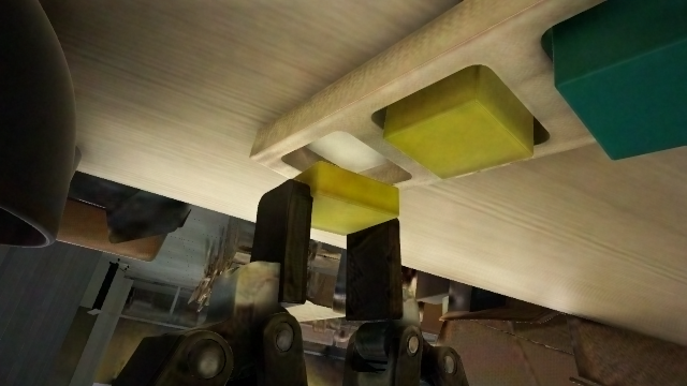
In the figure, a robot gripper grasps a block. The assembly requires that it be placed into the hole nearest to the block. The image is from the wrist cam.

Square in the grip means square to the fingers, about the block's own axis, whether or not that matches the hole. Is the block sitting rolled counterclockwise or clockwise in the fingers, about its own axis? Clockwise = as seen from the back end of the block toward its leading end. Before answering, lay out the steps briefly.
Across its leading end, its midline runs from (293, 175) to (370, 199)
Square in the fingers, that would run from (296, 174) to (368, 200)
So it's rolled about 5° counterclockwise
So: Counterclockwise
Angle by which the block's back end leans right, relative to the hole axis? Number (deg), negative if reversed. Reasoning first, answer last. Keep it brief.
Leading end at (334, 188)
10 mm back along its center line: (333, 215)
If it were straight, that would be at (329, 214)
The difference has a component of 4.0 px right
At about 2.94 px/mm, that's 4.0 / 2.94 = 1.4 mm
Its back end leans asin(1.4 / 10) = 8° that way, so its leading end points left
So: 8
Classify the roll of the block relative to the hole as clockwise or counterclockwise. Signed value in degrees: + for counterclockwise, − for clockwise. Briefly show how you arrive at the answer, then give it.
Across its leading end, its midline runs from (293, 175) to (370, 199)
Matched to the hole, that would run from (296, 174) to (367, 201)
So it's rolled about 6° counterclockwise
So: 6
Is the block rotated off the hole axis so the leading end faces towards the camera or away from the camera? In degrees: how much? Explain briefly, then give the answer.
Leading end at (334, 188)
10 mm back along its center line: (333, 215)
If it were straight, that would be at (329, 214)
The difference has a component of 0.1 px away from the camera
At about 0.98 px/mm, that's 0.1 / 0.98 = 0.1 mm
Its back end leans asin(0.1 / 10) = 1° that way, so its leading end points towards the camera
So: 1 degree towards
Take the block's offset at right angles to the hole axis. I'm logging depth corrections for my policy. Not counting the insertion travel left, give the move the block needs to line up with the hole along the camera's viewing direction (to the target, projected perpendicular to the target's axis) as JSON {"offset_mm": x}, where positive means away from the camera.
{"offset_mm": 11.6}
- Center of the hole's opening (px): (345, 168)
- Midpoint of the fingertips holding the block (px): (332, 203)
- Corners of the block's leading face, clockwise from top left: (272, 190), (319, 158), (400, 187), (345, 210)
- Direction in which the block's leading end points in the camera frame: [0.04, -0.92, 0.38]
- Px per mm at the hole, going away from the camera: 1.1
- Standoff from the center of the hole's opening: 14.5 mm
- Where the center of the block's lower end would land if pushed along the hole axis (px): (342, 152)
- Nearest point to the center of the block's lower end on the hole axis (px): (338, 201)
